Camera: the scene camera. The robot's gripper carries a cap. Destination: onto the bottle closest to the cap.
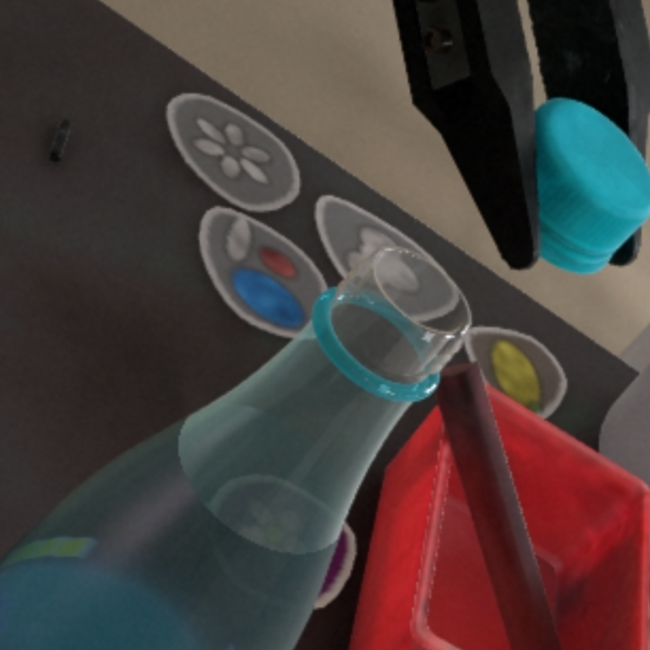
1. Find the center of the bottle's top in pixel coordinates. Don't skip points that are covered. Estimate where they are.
[420, 291]
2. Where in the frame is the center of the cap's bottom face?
[545, 209]
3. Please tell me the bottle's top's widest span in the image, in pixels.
122
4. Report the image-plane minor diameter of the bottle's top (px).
61
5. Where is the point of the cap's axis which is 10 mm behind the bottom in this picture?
[577, 177]
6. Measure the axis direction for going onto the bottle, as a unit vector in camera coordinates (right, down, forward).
[-0.61, 0.64, 0.46]
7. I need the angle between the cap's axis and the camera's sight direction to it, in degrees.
61
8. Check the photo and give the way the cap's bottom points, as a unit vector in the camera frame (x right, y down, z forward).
[-0.66, 0.56, 0.50]
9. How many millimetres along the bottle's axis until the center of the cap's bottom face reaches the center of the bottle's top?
25.5 mm
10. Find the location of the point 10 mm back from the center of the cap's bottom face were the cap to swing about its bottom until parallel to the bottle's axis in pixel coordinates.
[575, 173]
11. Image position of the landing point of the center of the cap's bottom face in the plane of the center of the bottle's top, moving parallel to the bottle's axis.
[471, 295]
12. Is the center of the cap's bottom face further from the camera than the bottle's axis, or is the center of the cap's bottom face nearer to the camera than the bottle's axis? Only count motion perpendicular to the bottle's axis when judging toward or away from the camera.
Further
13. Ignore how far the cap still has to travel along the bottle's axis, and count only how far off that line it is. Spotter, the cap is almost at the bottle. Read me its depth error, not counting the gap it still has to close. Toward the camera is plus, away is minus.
-12.0 mm
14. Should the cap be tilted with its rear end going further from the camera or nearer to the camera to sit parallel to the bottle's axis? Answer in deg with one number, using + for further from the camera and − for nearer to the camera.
+4
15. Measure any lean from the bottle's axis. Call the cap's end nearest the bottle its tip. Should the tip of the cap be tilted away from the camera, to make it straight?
No
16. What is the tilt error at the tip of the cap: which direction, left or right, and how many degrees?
Left, 5°
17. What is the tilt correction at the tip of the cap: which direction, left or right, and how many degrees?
Right, 5°
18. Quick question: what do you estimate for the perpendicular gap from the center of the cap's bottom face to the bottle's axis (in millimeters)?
14.5
